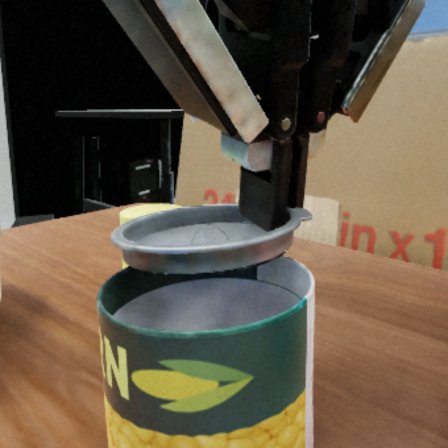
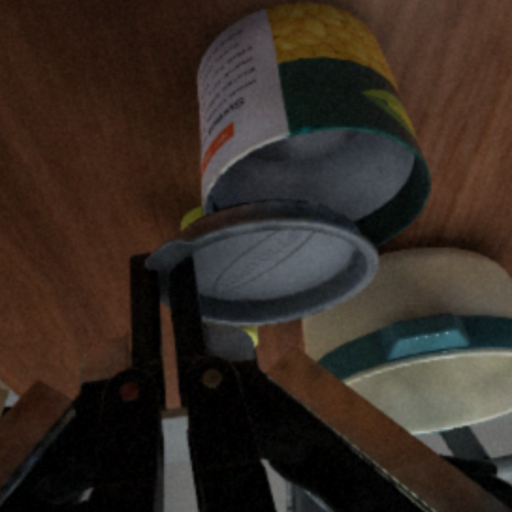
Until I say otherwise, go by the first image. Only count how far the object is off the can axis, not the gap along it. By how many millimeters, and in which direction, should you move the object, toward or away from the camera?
24.4 mm toward the camera

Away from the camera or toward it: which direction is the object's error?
Away from the camera.
